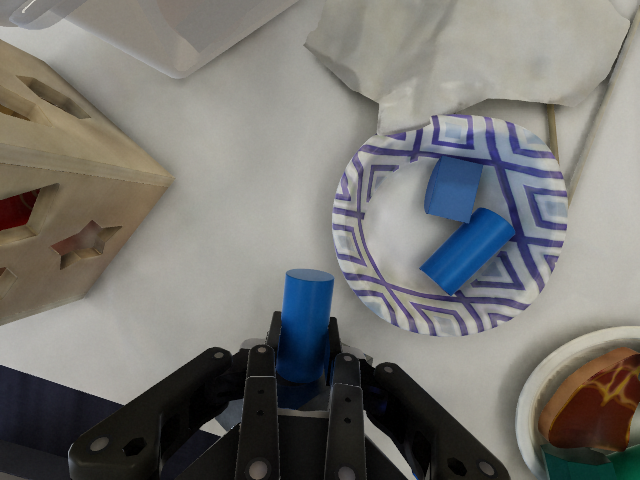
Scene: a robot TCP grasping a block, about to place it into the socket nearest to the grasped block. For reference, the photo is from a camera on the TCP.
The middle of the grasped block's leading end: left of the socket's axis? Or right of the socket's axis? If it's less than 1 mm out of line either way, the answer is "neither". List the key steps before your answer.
Leading end at [299, 368], socket at [290, 370]
Gap along the axis ≈ 2.4 mm
Pushed straight in, it lands at [299, 371]
Its miss has a component of 9.0 px right
Scale that way ≈ 1.61 px/mm
Offset = 9.0 / 1.61 = 5.6 mm
Answer: right
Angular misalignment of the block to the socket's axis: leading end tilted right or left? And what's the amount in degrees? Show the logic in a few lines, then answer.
Leading end at [299, 368]
50 mm back along its center line: [308, 290]
If it were straight, that would be at [309, 290]
The difference has a component of 0.9 px left
At about 1.67 px/mm, that's 0.9 / 1.67 = 0.5 mm
Its back end leans asin(0.5 / 50) = 1° that way, so its leading end points right
Answer: right, 1°
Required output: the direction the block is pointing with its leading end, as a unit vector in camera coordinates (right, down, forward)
[-0.11, 0.99, 0.12]
